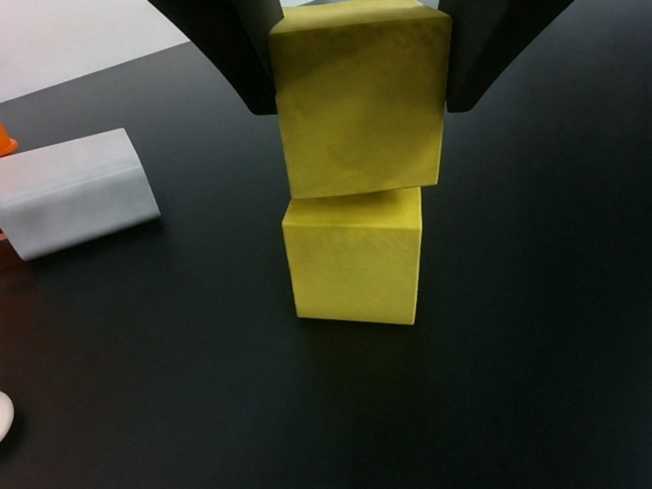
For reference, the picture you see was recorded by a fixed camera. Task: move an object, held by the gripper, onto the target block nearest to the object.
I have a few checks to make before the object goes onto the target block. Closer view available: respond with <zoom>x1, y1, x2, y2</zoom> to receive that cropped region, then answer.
<zoom>180, 0, 580, 400</zoom>
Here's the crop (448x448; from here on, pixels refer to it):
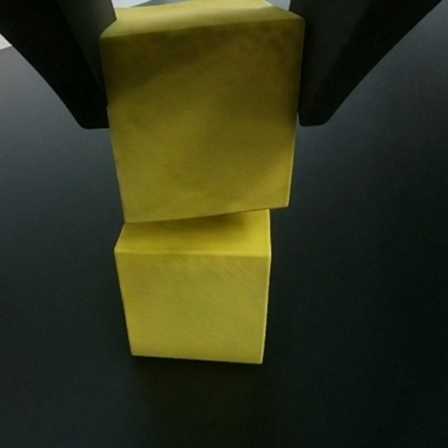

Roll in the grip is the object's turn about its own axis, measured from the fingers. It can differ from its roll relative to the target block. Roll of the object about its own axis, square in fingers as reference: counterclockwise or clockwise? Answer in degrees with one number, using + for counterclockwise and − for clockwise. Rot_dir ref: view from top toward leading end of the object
7

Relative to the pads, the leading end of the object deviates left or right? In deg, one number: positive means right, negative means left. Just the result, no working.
0

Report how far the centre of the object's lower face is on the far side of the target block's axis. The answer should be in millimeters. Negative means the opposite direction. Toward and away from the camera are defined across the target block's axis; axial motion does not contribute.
-0.3

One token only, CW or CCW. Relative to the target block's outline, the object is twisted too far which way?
CCW

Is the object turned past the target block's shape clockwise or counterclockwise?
counterclockwise

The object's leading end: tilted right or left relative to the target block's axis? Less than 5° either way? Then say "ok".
ok

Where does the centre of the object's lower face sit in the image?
(196, 180)

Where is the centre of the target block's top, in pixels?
(196, 210)

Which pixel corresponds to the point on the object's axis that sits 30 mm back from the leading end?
(191, 37)

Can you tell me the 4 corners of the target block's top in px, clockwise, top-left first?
(141, 178), (268, 178), (270, 253), (111, 249)

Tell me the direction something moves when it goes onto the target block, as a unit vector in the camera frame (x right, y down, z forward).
[0.07, 0.79, 0.61]

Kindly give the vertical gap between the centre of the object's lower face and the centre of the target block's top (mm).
8.1 mm

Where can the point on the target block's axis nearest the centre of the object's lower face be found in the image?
(195, 180)

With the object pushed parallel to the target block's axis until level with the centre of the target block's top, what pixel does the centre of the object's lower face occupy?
(197, 211)

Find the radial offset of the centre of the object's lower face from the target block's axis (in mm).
0.3 mm
